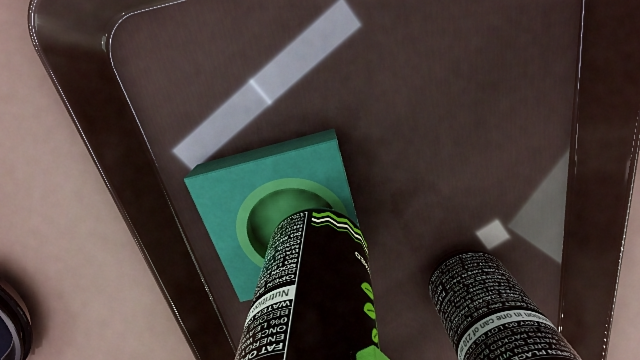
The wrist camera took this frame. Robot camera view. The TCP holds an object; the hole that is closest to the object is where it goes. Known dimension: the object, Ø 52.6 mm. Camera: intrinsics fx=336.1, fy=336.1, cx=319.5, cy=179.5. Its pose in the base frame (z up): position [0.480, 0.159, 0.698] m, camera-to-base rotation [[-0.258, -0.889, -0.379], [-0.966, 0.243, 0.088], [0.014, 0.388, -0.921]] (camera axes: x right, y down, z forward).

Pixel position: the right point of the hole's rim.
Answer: [339, 232]
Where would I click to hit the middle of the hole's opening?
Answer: [293, 230]
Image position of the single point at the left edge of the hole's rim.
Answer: [246, 228]
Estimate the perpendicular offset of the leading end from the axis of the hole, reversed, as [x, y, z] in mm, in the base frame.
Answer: [4.5, 14.3, 0.0]
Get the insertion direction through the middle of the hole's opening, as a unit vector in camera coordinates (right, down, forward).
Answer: [-0.01, -0.39, 0.92]
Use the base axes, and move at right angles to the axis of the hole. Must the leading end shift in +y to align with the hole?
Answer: yes
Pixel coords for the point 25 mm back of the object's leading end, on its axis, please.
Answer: [316, 269]
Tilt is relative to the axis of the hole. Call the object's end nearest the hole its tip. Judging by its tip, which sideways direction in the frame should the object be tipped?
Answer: Left
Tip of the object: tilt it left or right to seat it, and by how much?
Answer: Left by 3.3°
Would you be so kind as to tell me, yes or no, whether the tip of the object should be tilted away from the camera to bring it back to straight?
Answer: Yes
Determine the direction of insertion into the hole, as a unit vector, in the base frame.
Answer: [0.00, 0.00, -1.00]
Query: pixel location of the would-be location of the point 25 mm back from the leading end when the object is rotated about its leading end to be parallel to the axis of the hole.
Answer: [319, 266]
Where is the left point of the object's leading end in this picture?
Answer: [280, 236]
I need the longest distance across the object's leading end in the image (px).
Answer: 77
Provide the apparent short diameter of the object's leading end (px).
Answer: 62
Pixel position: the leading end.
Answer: [319, 238]
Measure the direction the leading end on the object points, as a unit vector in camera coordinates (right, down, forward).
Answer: [0.05, -0.45, 0.89]
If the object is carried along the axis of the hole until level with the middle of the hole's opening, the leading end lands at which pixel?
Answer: [318, 231]
